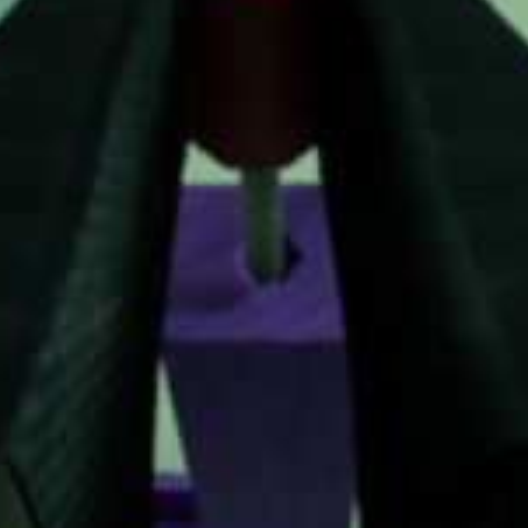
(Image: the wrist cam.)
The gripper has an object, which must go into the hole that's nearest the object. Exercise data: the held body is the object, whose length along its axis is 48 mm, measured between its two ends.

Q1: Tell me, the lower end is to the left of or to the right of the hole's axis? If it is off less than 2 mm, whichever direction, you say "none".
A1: none

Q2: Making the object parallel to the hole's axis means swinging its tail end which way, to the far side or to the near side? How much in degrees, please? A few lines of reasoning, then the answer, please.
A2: Lower end at [264, 279]
30 mm back along its center line: [255, 81]
If it were straight, that would be at [254, 104]
The difference has a component of 24.7 px to the far side
At about 8.15 px/mm, that's 24.7 / 8.15 = 3.0 mm
Its tail end leans asin(3.0 / 30) = 6° that way, so its lower end points to the near side
Final answer: Near side, 6°

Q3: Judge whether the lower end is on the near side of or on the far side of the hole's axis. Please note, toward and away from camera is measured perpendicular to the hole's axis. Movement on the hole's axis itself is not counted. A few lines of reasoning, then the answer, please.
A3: Lower end at [264, 279], hole at [266, 257]
Gap along the axis ≈ 1.9 mm
Pushed straight in, it lands at [265, 288]
Its miss has a component of 31.1 px to the near side
Scale that way ≈ 7.34 px/mm
Offset = 31.1 / 7.34 = 4.2 mm
Final answer: Near side
